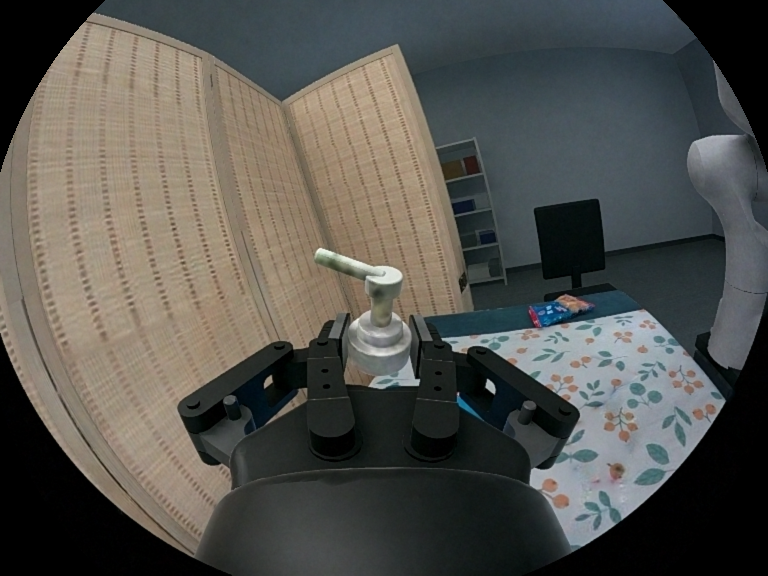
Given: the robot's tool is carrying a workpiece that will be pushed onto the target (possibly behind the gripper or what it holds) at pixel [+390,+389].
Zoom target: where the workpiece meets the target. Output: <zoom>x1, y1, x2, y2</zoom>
<zoom>300, 280, 460, 440</zoom>
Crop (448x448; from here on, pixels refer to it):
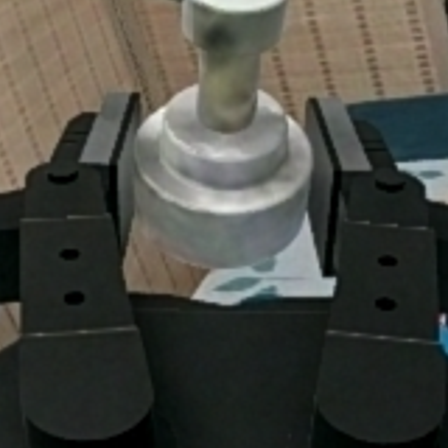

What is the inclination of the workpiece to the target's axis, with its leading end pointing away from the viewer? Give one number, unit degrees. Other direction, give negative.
21

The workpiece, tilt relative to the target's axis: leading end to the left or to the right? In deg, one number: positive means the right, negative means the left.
-15

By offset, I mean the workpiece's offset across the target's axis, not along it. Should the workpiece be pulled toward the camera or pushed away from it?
pushed

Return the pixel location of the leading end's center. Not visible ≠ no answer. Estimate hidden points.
(219, 205)

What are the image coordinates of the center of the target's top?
(253, 307)

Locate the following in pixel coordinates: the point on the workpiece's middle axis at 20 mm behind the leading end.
(224, 133)

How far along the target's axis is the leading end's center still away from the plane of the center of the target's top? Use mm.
29.0 mm

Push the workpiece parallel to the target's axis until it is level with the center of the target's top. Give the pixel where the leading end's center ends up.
(253, 313)

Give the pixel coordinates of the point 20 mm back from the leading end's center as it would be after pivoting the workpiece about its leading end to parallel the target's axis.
(192, 120)
